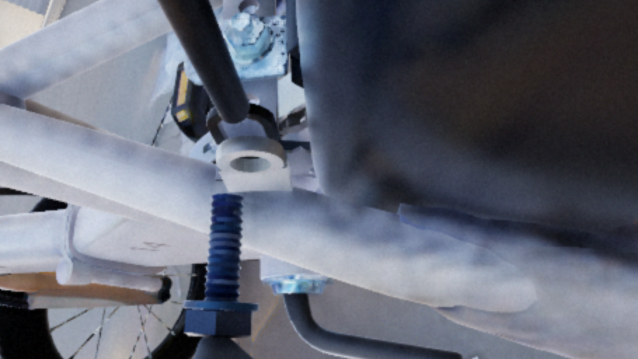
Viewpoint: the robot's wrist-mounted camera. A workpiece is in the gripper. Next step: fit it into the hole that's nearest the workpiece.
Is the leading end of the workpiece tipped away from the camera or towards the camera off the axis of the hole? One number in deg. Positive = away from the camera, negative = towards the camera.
-4.7

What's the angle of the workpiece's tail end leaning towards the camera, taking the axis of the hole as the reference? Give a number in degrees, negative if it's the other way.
-4.7

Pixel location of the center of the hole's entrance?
(250, 164)

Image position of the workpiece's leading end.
(227, 198)

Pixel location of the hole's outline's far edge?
(249, 172)

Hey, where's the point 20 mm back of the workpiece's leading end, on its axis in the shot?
(220, 322)

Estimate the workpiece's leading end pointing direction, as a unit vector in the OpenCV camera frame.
[0.04, -0.95, 0.32]

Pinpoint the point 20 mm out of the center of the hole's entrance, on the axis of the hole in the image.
(247, 279)

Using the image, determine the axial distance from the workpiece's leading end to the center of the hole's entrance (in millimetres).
6.3 mm

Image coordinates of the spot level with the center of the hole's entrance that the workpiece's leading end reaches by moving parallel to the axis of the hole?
(229, 164)

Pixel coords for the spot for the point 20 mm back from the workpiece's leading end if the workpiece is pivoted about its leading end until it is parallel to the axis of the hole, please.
(221, 321)
